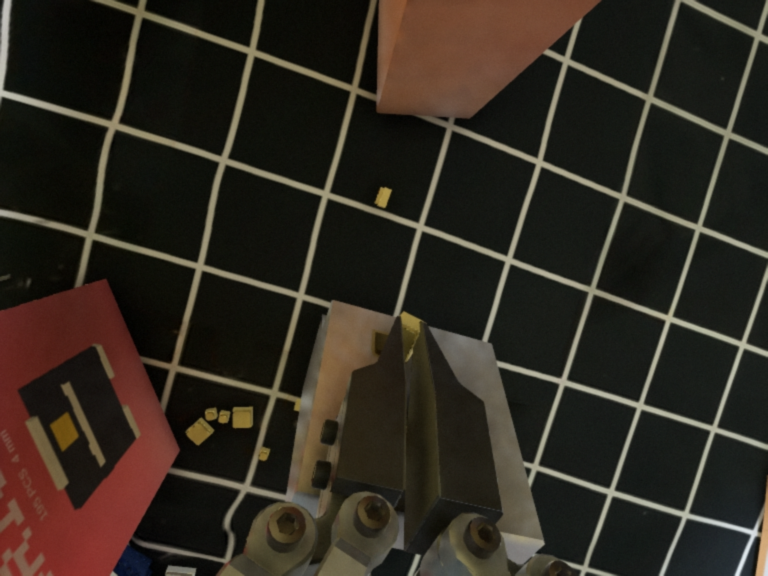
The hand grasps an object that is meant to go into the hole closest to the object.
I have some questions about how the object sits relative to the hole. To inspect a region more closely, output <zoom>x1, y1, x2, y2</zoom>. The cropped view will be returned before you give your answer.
<zoom>360, 300, 460, 400</zoom>
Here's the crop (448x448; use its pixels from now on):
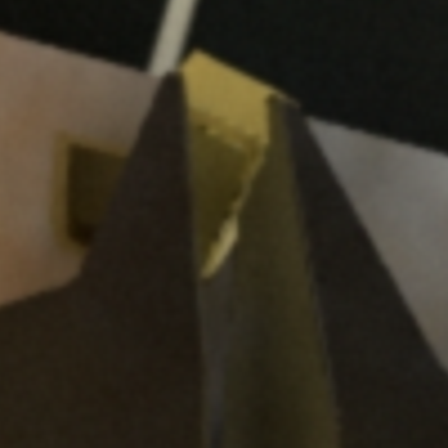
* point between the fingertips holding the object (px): (213, 86)
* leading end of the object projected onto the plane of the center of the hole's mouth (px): (162, 250)
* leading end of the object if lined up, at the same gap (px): (142, 192)

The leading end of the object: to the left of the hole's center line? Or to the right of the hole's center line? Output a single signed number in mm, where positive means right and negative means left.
3

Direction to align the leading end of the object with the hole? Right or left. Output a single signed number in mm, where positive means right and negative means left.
-3

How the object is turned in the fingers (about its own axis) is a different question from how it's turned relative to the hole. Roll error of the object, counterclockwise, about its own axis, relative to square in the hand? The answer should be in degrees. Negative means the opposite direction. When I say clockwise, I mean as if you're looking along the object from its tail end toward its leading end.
-21.9
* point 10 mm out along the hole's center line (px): (183, 101)

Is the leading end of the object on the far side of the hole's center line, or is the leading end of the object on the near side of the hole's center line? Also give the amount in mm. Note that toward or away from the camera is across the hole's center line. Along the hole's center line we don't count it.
3 mm to the near side

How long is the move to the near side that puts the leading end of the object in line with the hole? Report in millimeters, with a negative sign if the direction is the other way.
-3

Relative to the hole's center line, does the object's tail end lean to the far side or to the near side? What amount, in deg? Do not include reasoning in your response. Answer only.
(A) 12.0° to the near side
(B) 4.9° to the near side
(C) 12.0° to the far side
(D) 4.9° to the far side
D
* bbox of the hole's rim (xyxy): [63, 141, 204, 276]
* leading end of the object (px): (169, 235)

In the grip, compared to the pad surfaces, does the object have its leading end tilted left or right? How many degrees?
2.0° left
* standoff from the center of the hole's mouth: 1 mm

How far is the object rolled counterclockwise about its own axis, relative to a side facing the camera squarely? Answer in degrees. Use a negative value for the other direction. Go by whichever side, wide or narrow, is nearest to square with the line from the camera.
-8.0

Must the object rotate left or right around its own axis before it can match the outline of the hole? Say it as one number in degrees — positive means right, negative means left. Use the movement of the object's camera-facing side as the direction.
24.2
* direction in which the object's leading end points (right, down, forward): [-0.32, 0.83, 0.47]
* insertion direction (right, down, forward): [-0.32, 0.78, 0.54]
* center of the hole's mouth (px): (135, 207)
